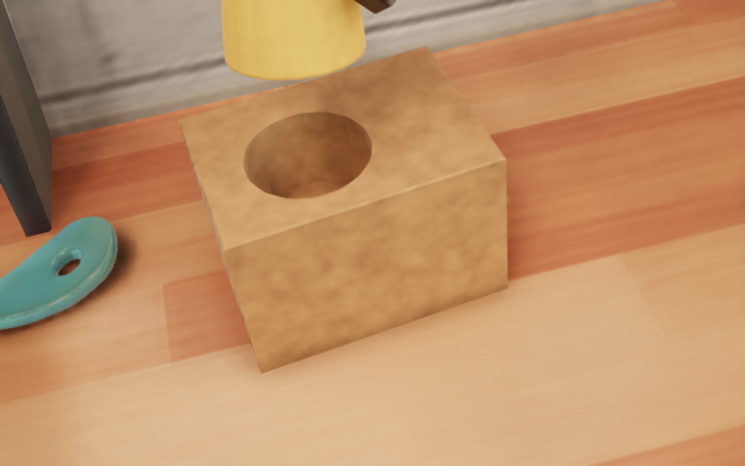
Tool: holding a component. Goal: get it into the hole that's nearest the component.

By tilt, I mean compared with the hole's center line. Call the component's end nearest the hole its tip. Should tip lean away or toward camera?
away
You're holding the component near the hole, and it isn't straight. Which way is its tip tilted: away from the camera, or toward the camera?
toward
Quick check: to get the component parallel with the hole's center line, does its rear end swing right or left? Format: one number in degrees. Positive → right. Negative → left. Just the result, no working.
-4
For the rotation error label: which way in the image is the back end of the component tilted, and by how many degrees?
Right, 4°
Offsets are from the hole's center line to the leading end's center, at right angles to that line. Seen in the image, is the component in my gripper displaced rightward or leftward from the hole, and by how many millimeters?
Rightward, 1.9 mm
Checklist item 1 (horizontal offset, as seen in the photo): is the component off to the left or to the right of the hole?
Right
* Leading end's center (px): (295, 53)
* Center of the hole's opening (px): (307, 153)
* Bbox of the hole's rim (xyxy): [243, 112, 371, 198]
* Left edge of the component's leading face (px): (225, 61)
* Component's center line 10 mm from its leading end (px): (291, 12)
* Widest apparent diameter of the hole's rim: 129 px
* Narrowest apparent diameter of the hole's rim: 84 px
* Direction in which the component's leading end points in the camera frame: [0.07, 0.85, 0.53]
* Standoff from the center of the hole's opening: 32.3 mm
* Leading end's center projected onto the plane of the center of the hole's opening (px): (316, 158)
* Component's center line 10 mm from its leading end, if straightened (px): (288, 17)
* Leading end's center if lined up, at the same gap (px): (286, 49)
